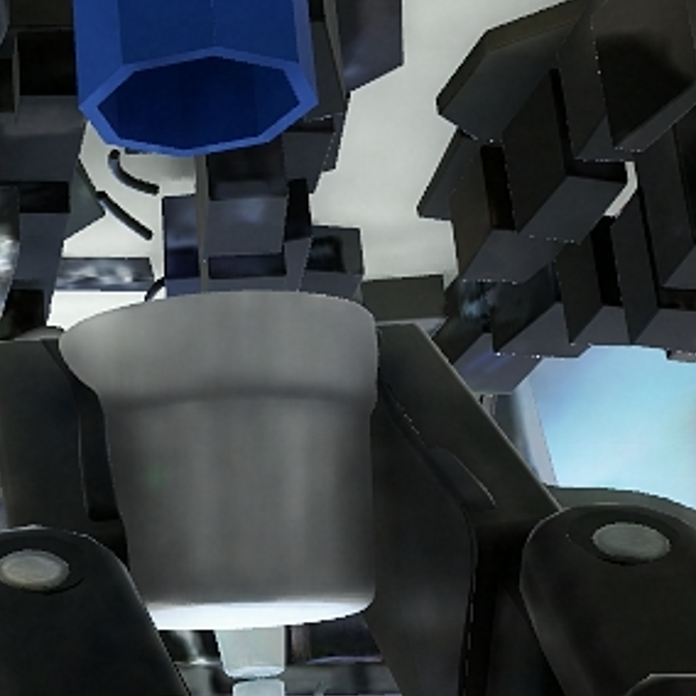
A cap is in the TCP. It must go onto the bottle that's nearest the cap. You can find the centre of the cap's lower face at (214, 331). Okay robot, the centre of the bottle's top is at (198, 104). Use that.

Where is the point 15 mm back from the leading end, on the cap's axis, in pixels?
(228, 514)

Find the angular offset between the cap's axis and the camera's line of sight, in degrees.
76.0°

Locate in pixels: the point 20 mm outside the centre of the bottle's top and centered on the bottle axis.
(216, 324)

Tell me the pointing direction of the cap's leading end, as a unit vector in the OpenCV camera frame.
[-0.04, -0.96, 0.26]

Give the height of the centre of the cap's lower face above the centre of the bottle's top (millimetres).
21 mm

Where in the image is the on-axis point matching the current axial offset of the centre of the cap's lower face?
(216, 331)

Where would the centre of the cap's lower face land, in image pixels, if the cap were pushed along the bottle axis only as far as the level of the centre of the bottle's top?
(196, 104)

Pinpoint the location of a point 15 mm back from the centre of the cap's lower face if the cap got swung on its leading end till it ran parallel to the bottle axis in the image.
(228, 509)

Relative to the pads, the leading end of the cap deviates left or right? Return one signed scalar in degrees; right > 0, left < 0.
0.6

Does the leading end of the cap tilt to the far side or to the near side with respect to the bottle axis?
near side

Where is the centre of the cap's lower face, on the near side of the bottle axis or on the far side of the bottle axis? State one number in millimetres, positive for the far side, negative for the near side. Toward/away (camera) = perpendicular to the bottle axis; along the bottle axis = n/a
0

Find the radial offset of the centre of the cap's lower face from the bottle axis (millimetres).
0 mm
